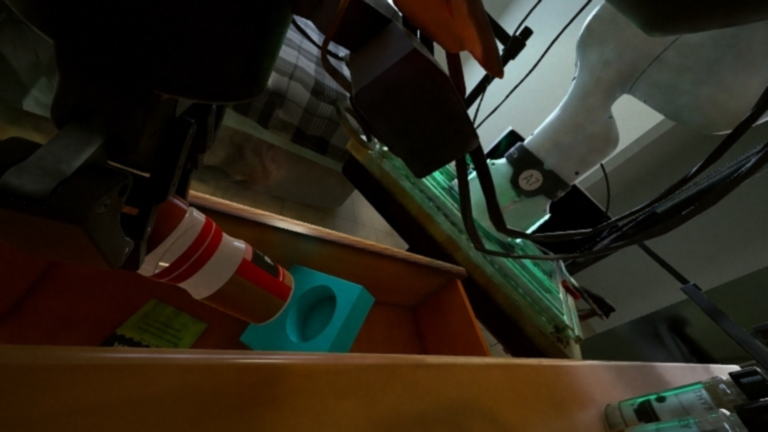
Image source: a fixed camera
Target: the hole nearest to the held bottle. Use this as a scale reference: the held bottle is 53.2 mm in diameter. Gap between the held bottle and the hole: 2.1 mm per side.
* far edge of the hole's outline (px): (295, 301)
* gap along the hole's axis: 26.9 mm

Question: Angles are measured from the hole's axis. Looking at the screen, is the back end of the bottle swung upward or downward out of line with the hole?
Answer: downward

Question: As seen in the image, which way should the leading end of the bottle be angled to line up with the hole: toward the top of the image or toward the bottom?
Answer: bottom

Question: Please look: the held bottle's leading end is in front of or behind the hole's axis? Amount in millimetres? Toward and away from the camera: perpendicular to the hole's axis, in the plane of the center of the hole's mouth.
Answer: behind, 26.8 mm
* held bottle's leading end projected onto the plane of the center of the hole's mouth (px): (290, 309)
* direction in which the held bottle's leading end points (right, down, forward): [0.42, 0.61, 0.67]
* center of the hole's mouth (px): (311, 311)
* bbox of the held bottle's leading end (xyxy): [251, 273, 294, 324]

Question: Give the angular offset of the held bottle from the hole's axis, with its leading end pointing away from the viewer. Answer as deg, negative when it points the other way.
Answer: 1
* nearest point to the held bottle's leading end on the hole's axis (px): (293, 299)
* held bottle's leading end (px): (273, 297)
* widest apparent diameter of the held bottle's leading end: 59 px
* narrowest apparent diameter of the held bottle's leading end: 32 px
